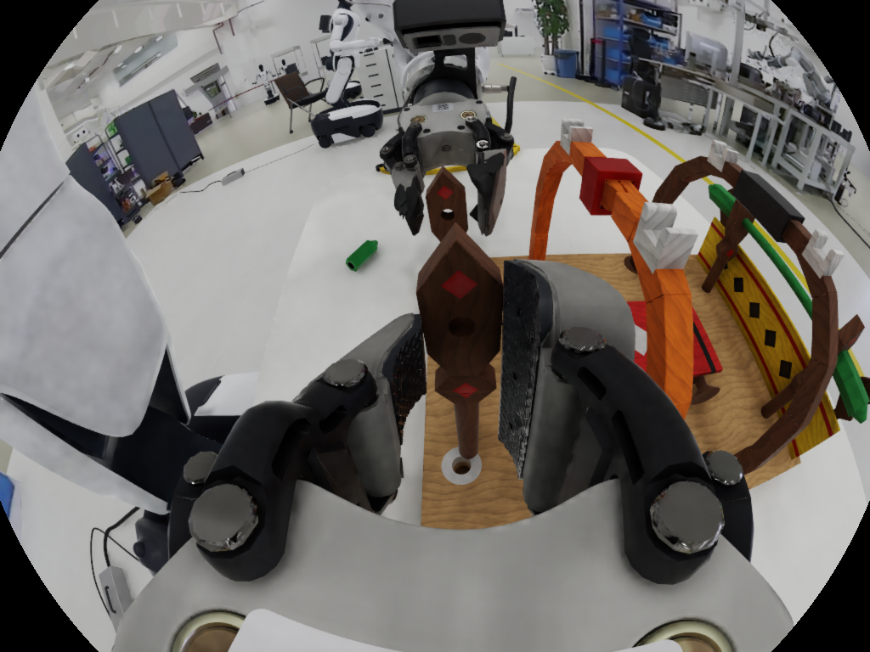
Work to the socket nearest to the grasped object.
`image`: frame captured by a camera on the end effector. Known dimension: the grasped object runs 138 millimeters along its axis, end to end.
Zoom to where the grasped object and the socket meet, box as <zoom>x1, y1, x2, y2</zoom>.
<zoom>430, 410, 530, 510</zoom>
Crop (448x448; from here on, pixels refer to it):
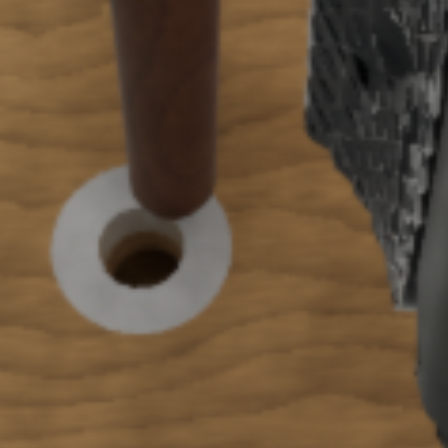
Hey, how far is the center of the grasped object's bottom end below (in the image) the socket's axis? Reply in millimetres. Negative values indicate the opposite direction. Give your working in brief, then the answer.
Lower end at (173,190), socket at (141,247)
Gap along the axis ≈ 7.2 mm
Pushed straight in, it lands at (174,204)
Its miss has a component of 41.1 px toward the top of the picture
Scale that way ≈ 7.07 px/mm
Offset = 41.1 / 7.07 = 5.8 mm
Answer: -5.8
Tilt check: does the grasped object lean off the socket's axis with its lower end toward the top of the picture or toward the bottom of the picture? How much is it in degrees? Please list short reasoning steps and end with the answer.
Lower end at (173,190)
30 mm back along its center line: (169,88)
If it were straight, that would be at (163,116)
The difference has a component of 27.5 px toward the top of the picture
At about 8.32 px/mm, that's 27.5 / 8.32 = 3.3 mm
Its tail end leans asin(3.3 / 30) = 6° that way, so its lower end points toward the bottom of the picture
Answer: Down, 6°
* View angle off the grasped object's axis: 22°
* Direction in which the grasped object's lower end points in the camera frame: [0.10, 0.71, 0.70]
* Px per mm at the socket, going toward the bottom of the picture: 7.1
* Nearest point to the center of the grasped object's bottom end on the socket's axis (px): (138,234)
